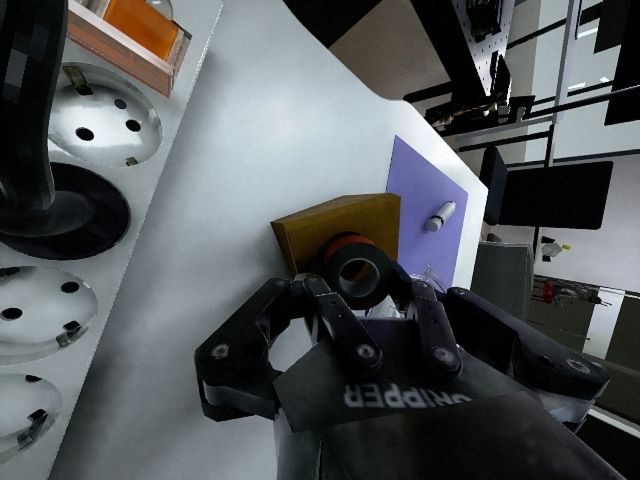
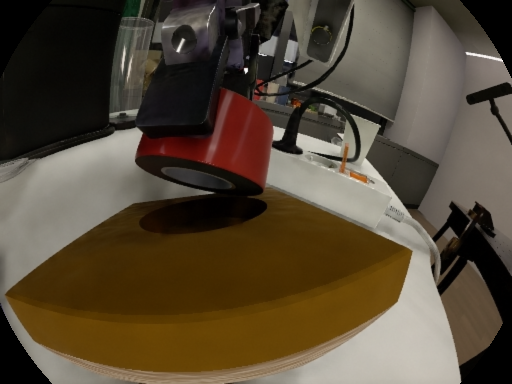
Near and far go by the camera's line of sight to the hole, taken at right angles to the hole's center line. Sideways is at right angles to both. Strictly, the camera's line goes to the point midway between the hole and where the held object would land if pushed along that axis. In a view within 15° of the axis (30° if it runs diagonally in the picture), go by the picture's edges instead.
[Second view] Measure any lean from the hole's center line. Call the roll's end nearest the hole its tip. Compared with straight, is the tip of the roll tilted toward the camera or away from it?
The tip is tilted 16° toward the camera.

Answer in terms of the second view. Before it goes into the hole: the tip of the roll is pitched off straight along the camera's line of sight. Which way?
Toward the lens

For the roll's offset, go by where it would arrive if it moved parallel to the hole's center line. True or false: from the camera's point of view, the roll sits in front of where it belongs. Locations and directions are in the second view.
True

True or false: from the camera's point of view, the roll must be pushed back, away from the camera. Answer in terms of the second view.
True

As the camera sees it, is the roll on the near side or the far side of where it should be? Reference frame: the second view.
the near side

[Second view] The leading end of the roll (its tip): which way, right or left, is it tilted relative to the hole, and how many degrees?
Left, 20°

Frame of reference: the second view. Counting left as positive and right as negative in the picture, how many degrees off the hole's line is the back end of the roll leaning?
-20°
